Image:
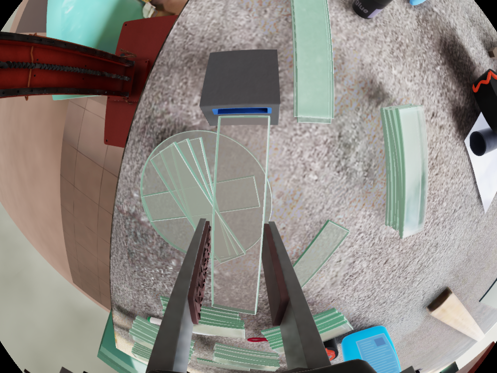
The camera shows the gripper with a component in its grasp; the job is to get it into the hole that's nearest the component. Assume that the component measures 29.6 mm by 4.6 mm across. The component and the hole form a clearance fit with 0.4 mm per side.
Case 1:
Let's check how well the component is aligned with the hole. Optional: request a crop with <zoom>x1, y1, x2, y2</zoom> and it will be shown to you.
<zoom>90, 60, 350, 320</zoom>
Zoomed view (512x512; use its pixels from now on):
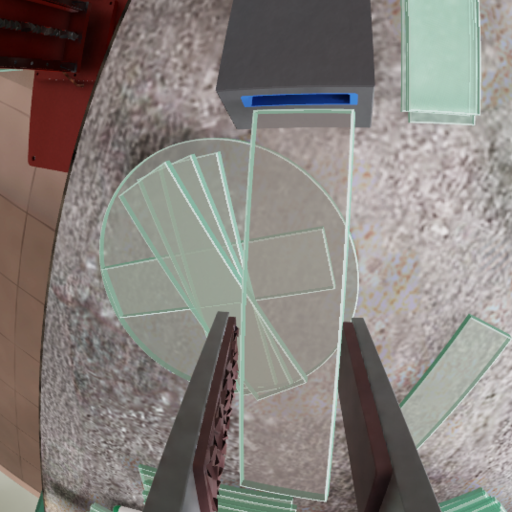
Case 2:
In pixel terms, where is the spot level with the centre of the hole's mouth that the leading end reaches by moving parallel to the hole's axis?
(304, 96)
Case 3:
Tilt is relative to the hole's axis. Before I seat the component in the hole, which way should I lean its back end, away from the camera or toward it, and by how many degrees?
Toward the camera, by 14 degrees.
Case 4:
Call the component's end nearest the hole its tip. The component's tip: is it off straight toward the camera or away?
Toward, by 14°.
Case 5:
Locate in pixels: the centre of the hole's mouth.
(299, 99)
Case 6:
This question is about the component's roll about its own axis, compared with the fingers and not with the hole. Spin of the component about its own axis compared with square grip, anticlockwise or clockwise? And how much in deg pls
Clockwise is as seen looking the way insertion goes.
anticlockwise, 15 degrees
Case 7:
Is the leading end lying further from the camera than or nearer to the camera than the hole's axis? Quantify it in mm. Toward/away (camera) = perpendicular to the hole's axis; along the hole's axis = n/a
nearer, 1.9 mm
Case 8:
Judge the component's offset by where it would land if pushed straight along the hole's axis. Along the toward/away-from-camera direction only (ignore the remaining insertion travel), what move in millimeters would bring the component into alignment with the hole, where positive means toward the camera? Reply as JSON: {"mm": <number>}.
{"mm": -1.9}
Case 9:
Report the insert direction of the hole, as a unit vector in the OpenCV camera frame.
[0.04, -0.98, 0.20]
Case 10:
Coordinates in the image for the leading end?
(303, 110)
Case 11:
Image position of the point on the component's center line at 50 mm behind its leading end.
(293, 283)
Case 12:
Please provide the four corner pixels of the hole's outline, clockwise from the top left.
(247, 96), (350, 94), (350, 103), (251, 106)
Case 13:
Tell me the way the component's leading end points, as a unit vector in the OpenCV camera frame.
[0.06, -1.00, -0.04]
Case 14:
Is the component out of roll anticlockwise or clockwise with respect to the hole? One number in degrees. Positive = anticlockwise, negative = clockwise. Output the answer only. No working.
5
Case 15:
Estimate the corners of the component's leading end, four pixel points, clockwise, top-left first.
(252, 109), (353, 108), (355, 113), (257, 114)
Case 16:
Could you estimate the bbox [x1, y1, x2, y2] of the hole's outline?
[247, 94, 350, 106]
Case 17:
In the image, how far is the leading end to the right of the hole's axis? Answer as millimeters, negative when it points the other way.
1.5
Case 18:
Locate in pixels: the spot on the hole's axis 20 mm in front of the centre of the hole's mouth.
(295, 159)
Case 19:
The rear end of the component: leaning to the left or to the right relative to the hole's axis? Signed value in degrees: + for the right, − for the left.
-1
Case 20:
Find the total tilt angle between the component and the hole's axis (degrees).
14 degrees
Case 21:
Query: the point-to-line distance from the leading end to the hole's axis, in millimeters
2.4 mm
